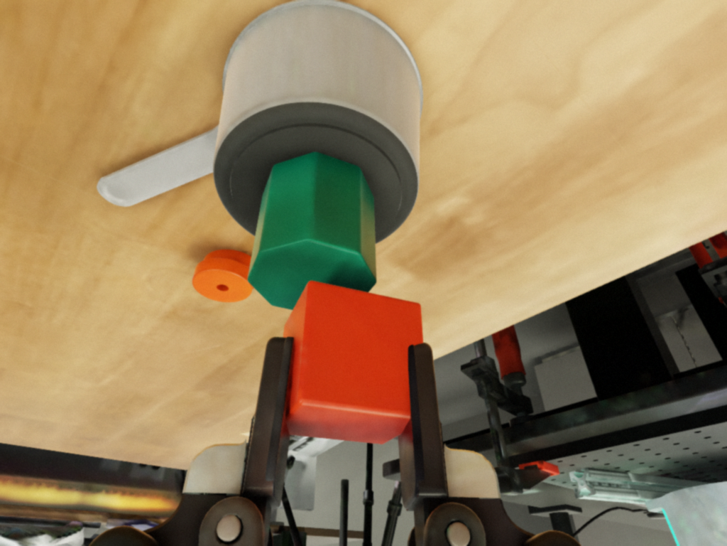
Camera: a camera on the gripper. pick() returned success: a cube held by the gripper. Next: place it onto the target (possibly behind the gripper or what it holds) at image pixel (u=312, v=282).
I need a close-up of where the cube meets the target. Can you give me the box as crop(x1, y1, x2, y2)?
crop(120, 130, 500, 510)
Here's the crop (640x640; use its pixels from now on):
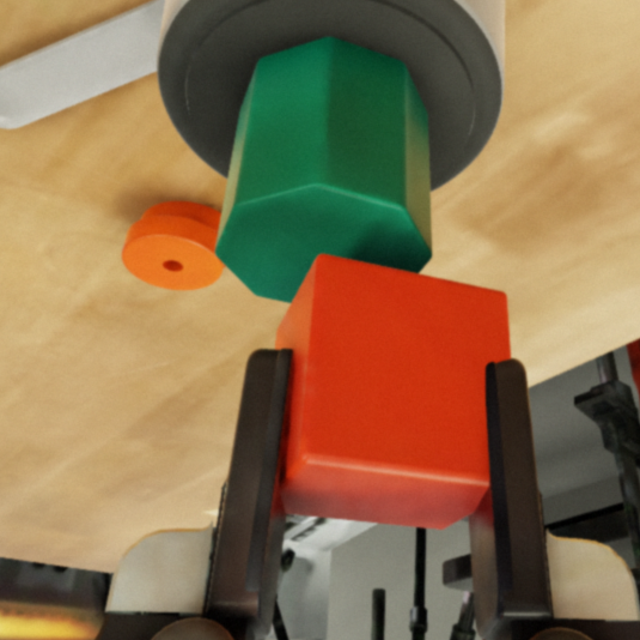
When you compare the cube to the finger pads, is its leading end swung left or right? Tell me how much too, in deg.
0 degrees
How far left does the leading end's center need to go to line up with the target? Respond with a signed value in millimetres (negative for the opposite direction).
+11.7
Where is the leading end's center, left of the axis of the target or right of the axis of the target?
Right
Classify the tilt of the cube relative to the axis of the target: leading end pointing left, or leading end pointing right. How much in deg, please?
1 degree right
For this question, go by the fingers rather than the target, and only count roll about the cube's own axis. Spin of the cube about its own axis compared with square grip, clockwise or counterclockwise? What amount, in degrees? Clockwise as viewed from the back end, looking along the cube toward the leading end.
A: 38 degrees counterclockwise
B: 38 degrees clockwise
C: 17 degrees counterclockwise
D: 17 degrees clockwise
D
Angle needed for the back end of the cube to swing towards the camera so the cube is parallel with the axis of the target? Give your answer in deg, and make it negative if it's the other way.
+2
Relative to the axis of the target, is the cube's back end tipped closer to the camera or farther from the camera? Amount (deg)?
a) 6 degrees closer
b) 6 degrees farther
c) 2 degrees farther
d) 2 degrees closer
c
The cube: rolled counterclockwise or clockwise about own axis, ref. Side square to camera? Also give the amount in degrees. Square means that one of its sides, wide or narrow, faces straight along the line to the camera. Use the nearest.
19 degrees clockwise
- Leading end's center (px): (387, 308)
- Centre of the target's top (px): (324, 257)
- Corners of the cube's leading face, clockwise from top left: (318, 247), (510, 288), (442, 356), (276, 327)
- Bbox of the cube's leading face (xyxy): [276, 247, 510, 356]
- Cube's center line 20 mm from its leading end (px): (385, 419)
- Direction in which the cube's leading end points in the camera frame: [0.01, -0.83, 0.56]
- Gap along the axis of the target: 10.8 mm
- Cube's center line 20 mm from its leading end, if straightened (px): (386, 417)
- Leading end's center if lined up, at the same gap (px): (320, 307)
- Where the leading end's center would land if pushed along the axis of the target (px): (388, 258)
